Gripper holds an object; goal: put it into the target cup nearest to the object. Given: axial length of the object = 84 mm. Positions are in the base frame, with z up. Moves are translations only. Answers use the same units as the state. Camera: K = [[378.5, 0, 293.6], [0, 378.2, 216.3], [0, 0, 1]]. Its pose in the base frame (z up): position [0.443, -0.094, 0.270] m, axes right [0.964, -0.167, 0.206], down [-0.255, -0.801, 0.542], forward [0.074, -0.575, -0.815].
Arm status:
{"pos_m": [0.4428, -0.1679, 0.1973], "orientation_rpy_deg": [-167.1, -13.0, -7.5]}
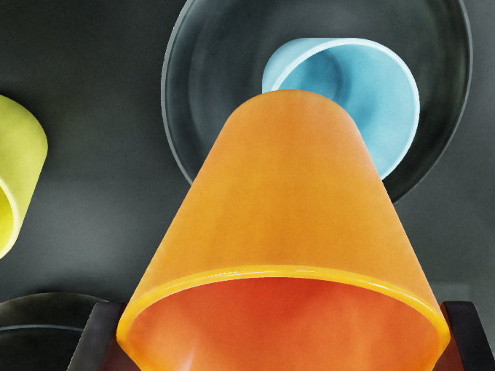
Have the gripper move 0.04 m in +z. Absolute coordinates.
[0.4428, -0.1679, 0.2373]
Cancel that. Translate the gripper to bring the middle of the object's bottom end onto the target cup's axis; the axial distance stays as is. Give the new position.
[0.4732, -0.1769, 0.1973]
